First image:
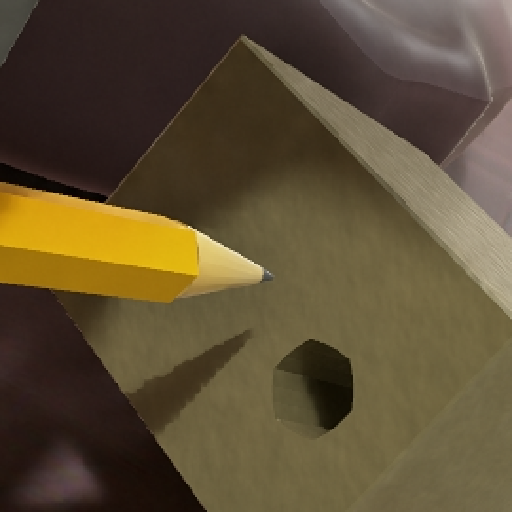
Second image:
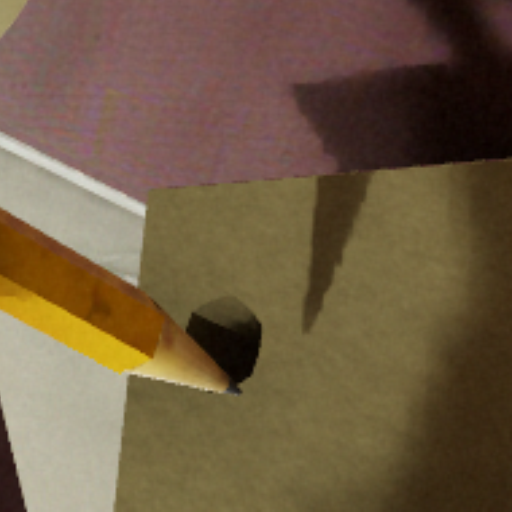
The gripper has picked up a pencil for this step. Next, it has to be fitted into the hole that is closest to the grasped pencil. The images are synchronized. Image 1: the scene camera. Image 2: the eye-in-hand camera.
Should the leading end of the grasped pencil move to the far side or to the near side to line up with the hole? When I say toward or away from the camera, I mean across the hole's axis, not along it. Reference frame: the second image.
far side

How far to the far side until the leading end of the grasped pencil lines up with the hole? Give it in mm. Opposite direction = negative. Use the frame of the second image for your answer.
9.9

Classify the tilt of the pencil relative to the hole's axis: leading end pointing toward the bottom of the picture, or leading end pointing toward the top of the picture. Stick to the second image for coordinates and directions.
down

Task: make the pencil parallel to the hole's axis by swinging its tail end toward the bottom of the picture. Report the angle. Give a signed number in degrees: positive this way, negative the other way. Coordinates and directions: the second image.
4

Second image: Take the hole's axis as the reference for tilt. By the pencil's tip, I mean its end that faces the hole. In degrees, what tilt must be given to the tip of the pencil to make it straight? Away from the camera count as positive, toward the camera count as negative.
+5°
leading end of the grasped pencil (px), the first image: (271, 277)
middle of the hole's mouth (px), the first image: (311, 389)
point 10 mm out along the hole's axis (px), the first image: (260, 376)
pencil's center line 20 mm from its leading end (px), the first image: (146, 256)
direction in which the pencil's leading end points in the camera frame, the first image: [0.54, 0.09, 0.84]
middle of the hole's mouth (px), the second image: (221, 343)
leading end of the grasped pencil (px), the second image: (239, 392)
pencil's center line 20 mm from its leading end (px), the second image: (111, 320)
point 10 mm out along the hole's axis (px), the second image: (167, 318)
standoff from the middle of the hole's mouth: 7.9 mm
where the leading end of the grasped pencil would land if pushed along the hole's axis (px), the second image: (281, 410)
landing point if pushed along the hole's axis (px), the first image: (310, 291)
